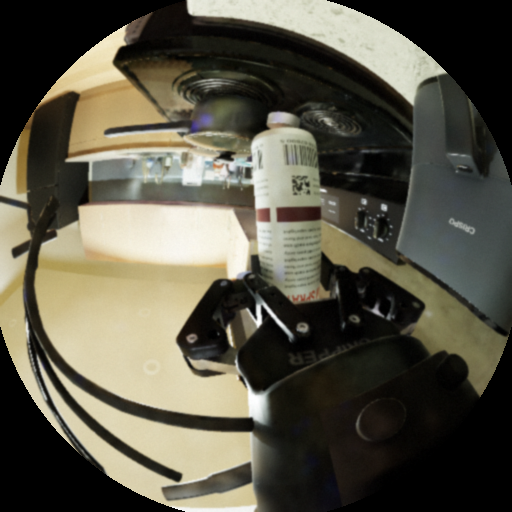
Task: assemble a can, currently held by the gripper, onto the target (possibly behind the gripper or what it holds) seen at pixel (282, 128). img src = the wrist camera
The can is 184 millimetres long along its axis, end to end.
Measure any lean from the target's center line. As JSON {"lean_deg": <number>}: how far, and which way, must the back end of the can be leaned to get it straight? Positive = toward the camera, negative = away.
{"lean_deg": -8}
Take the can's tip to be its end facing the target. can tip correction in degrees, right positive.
13
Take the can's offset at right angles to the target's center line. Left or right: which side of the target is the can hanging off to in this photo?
right
